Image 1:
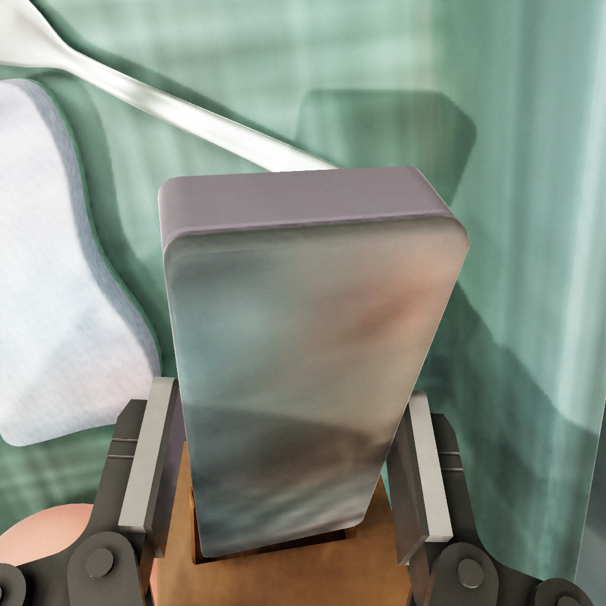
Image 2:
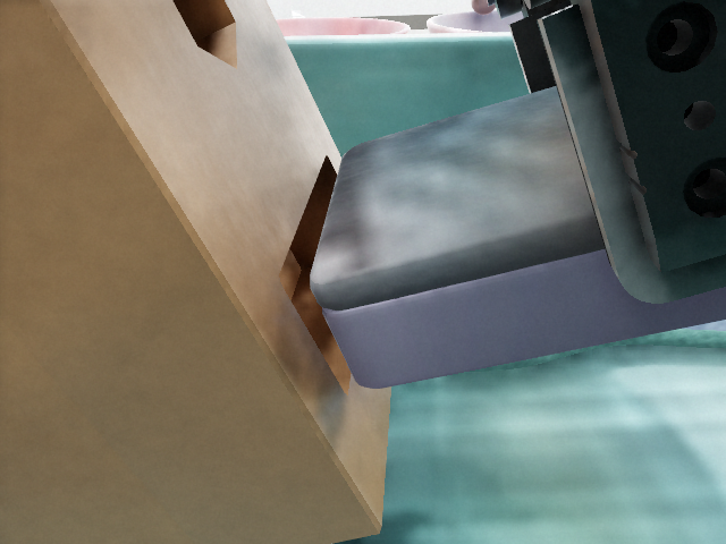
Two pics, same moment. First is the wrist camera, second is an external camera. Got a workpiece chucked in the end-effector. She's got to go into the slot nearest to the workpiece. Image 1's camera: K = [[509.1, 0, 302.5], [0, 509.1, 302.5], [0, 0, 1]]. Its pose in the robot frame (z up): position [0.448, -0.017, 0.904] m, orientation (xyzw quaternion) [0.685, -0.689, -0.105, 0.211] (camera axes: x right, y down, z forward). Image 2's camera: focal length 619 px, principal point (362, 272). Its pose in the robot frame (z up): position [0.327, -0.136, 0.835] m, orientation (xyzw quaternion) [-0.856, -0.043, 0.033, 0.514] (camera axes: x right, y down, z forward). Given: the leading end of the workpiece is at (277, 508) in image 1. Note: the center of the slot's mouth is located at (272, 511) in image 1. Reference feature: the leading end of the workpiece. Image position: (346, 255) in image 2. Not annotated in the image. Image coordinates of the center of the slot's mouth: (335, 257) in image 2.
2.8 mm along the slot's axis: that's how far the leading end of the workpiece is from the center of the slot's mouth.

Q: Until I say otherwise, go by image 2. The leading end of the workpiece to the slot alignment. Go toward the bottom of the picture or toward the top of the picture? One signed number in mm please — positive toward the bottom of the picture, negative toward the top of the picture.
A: -0.4
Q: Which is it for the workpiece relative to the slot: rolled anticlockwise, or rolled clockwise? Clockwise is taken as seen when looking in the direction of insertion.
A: Anticlockwise
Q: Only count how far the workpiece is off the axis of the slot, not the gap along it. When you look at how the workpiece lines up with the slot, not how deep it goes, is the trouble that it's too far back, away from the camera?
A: No
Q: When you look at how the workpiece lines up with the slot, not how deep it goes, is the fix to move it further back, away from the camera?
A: Yes
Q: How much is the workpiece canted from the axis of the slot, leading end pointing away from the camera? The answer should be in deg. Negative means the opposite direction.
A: -1
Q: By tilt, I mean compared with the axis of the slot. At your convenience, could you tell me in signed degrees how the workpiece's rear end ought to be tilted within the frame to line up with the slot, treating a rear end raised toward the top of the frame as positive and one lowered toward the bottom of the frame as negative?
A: +5°
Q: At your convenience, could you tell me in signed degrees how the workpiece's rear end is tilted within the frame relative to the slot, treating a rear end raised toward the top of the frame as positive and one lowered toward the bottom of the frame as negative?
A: -5°
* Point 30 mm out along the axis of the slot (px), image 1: (275, 475)
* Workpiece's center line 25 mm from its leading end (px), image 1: (282, 471)
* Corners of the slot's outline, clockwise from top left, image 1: (189, 486), (341, 465), (358, 537), (191, 565)
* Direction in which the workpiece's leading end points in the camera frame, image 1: [-0.09, 0.72, 0.69]
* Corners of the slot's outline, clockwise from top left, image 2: (326, 153), (371, 244), (347, 397), (277, 278)
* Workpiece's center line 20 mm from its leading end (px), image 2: (447, 230)
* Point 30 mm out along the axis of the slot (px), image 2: (483, 206)
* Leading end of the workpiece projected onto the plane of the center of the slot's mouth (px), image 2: (333, 260)
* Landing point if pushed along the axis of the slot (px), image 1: (277, 511)
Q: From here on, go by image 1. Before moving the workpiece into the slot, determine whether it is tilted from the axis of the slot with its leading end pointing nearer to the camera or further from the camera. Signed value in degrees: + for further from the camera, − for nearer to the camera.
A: -5
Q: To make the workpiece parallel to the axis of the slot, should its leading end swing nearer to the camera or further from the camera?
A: Further
